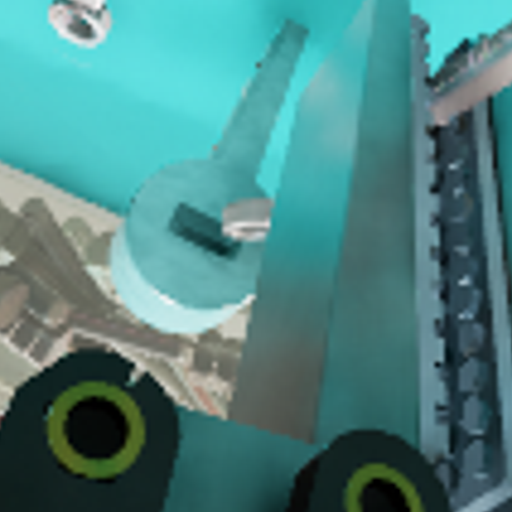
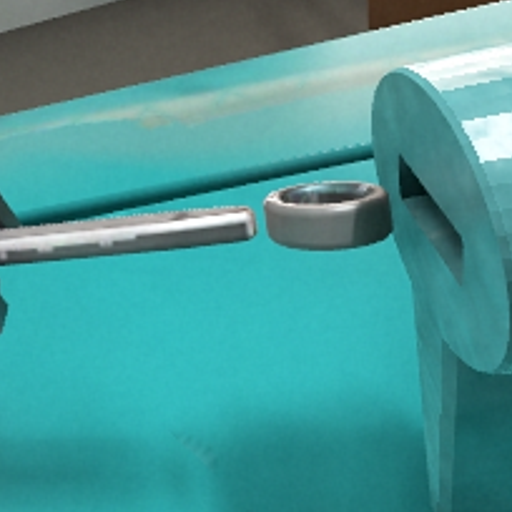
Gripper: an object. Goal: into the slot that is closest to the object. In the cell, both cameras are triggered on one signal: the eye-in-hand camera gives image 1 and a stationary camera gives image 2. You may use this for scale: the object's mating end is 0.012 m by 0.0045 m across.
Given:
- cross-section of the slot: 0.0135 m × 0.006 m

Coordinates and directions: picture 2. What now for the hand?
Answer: Swing the object's back end 4.7° toward the bottom of the picture and 2.4° to the near side, pivoting on its leading end. Roll it 25.5° clockwise, as seen from its back end. Shift the object 1.4 mm toward the bottom of the picture and 6.9 mm to the near side. Then push it straight in.
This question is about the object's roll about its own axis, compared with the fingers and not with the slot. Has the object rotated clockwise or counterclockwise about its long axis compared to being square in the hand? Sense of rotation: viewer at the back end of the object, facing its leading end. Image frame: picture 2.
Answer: Counterclockwise
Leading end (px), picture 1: [245, 226]
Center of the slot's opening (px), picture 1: [206, 231]
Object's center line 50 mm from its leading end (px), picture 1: [369, 142]
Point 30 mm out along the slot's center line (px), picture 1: [252, 175]
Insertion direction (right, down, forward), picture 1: [-0.35, 0.38, 0.86]
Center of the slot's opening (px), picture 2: [428, 216]
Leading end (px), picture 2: [389, 208]
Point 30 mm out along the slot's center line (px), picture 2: [115, 269]
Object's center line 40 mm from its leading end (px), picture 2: [23, 244]
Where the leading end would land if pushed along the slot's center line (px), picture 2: [402, 205]
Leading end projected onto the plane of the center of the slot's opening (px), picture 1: [243, 228]
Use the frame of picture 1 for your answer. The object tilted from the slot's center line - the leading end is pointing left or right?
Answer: Left
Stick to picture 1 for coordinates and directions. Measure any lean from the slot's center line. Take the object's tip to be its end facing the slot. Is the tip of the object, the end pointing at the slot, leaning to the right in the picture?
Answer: No
